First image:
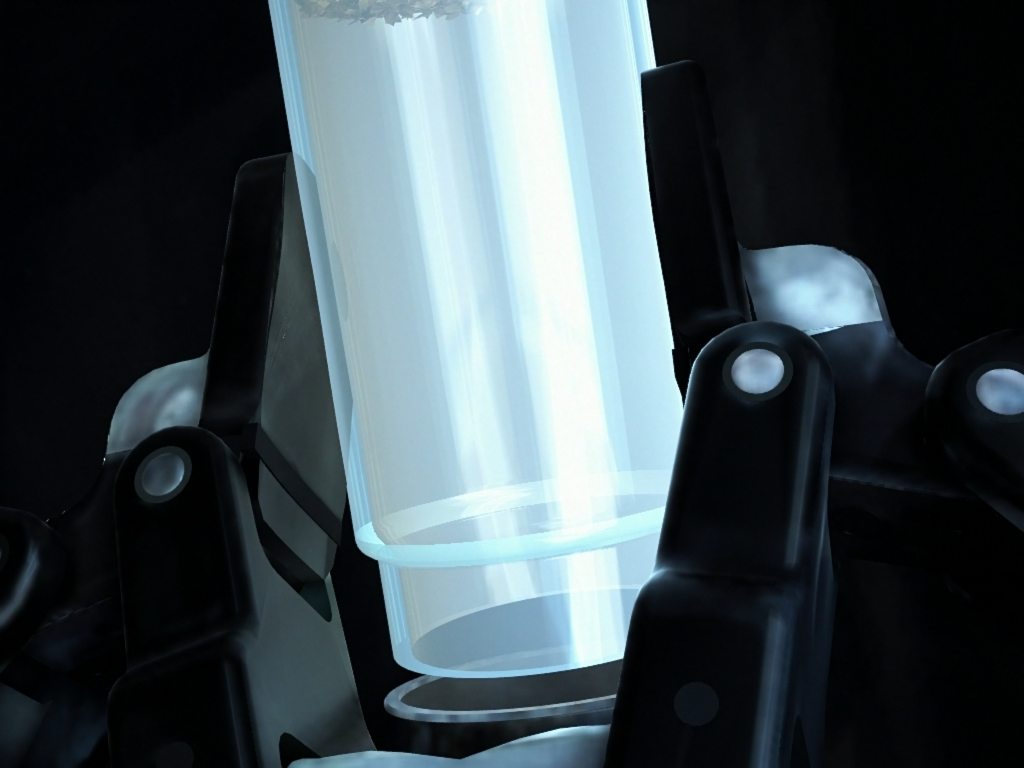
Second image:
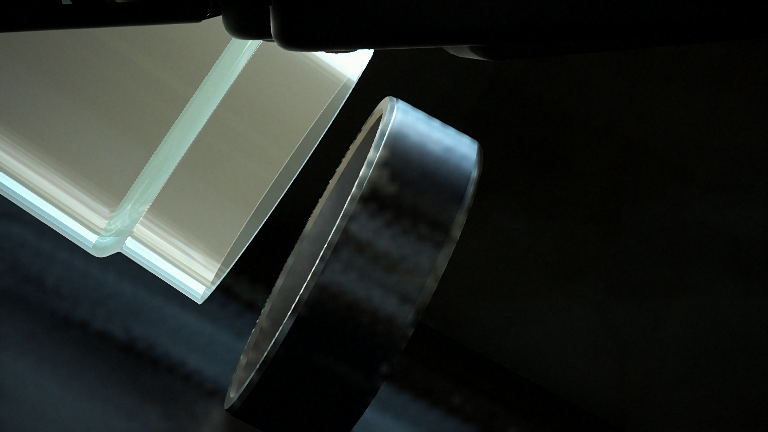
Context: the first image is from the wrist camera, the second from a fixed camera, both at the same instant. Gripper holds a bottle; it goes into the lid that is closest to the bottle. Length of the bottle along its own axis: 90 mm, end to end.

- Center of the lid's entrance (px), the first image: [561, 672]
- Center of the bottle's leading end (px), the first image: [554, 627]
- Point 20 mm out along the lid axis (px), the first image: [537, 512]
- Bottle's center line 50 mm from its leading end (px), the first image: [487, 207]
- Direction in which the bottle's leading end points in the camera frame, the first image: [0.16, 0.99, 0.04]
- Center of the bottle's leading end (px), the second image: [286, 176]
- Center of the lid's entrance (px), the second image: [306, 252]
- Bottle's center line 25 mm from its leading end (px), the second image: [118, 60]
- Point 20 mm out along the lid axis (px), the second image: [163, 176]
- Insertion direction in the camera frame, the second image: [0.88, 0.47, 0.11]
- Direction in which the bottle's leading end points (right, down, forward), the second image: [0.82, 0.56, 0.11]
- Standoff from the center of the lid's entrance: 6.6 mm
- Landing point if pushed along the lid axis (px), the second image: [333, 200]
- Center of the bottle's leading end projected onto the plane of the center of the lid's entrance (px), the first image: [562, 683]
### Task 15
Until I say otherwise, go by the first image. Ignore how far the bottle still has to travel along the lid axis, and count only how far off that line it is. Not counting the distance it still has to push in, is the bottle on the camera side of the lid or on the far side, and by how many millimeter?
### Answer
On the camera side, 7.2 mm.
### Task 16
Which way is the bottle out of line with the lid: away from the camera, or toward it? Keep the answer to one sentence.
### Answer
It is out of line toward the camera.
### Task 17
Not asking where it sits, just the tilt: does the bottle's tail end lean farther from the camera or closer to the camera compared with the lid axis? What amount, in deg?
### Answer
Closer, 6 deg
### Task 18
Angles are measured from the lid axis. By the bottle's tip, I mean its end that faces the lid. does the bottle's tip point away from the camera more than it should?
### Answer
yes
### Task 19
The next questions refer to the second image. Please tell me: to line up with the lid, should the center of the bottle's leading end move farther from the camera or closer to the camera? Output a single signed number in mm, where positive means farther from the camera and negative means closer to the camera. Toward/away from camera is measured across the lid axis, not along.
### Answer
-0.6
